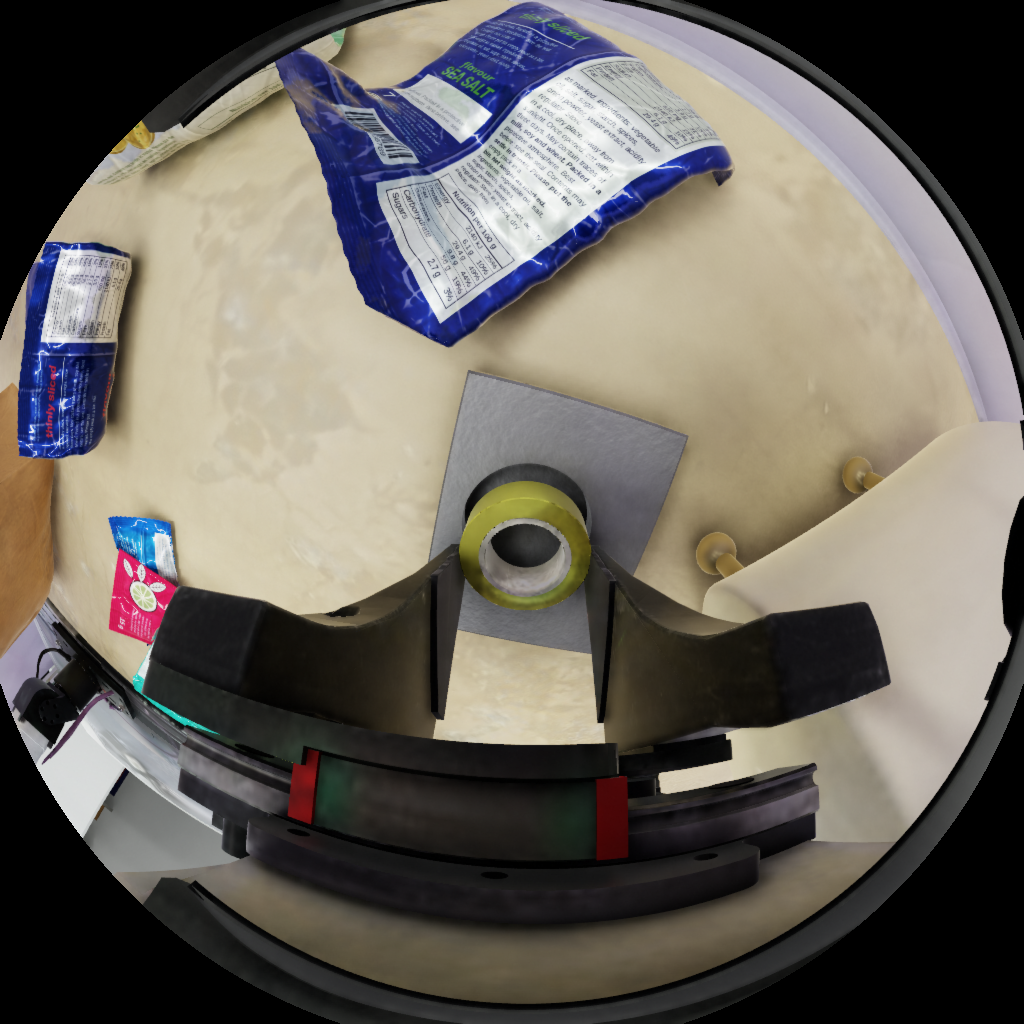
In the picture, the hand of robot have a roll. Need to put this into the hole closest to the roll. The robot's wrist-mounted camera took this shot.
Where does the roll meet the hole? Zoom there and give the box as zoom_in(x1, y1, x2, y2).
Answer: zoom_in(410, 410, 620, 620)
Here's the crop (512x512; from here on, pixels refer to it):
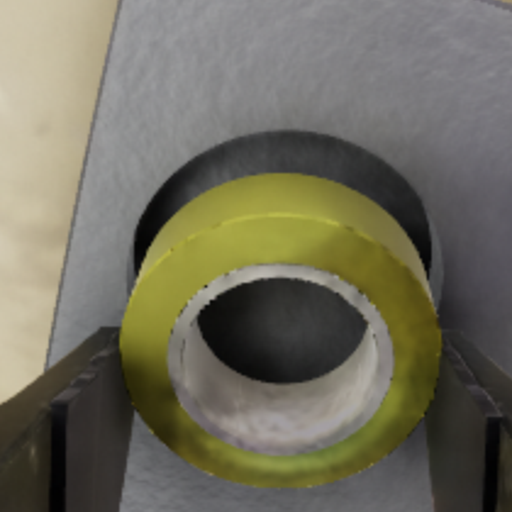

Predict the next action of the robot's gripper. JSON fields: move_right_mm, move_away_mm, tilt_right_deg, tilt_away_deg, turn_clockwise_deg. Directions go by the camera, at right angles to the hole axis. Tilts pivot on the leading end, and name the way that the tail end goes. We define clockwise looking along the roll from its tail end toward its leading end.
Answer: {"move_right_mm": 0.8, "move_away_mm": -3.3, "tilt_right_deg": 3, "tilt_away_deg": -3, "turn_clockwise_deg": 0}
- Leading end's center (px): (282, 310)
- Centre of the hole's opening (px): (285, 285)
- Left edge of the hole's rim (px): (127, 298)
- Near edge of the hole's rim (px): (272, 130)
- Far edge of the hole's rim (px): (296, 419)
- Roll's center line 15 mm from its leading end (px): (280, 358)
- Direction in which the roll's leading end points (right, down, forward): [0.05, -0.42, 0.91]
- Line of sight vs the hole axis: 24 degrees
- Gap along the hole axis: 0.003 m
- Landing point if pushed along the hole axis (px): (282, 303)
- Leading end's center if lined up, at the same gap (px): (286, 292)
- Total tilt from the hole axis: 4 degrees
